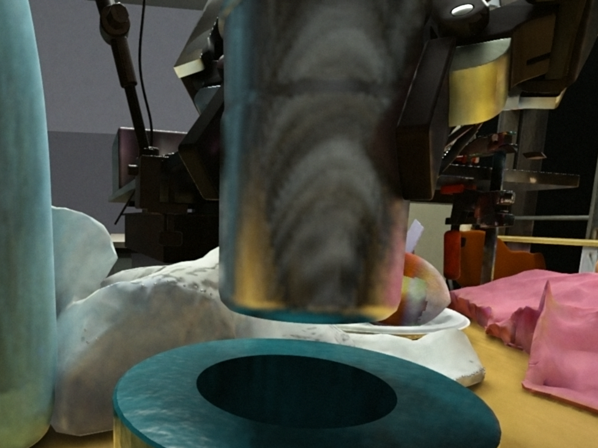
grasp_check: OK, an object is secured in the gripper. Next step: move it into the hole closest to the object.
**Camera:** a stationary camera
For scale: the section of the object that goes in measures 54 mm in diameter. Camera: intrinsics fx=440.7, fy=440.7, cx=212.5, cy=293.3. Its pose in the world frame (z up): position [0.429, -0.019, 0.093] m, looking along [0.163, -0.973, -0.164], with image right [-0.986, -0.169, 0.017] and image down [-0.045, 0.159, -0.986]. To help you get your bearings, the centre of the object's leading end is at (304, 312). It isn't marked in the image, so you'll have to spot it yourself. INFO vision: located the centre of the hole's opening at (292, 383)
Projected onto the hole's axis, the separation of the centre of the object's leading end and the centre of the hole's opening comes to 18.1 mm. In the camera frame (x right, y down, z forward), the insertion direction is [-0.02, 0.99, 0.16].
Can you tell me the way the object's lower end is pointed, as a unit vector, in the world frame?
[0.00, 0.05, -1.00]

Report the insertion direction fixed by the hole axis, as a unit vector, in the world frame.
[0.00, 0.00, -1.00]

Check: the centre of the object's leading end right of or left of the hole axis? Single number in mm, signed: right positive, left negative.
2.4

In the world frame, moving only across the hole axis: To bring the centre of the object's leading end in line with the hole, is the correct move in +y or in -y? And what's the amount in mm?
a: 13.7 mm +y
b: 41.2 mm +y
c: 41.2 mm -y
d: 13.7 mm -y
a

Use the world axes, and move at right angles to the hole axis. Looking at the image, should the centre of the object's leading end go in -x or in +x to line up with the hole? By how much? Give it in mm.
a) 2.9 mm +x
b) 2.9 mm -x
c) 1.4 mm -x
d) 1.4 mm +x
a

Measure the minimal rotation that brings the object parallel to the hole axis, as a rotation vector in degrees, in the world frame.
[-3, 0, 0]

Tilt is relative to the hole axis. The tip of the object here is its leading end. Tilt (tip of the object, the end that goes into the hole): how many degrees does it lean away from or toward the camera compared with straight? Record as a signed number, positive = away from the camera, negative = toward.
-3°

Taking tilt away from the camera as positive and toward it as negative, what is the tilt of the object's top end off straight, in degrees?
+3°

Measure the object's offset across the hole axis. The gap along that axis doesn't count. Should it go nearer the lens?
Yes

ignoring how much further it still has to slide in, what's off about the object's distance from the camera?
it's too far
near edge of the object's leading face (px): (304, 326)
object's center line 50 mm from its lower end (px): (313, 143)
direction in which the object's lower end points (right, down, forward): [-0.03, 0.99, 0.11]
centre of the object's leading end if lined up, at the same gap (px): (295, 321)
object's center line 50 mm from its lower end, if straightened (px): (313, 141)
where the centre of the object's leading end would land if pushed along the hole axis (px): (301, 368)
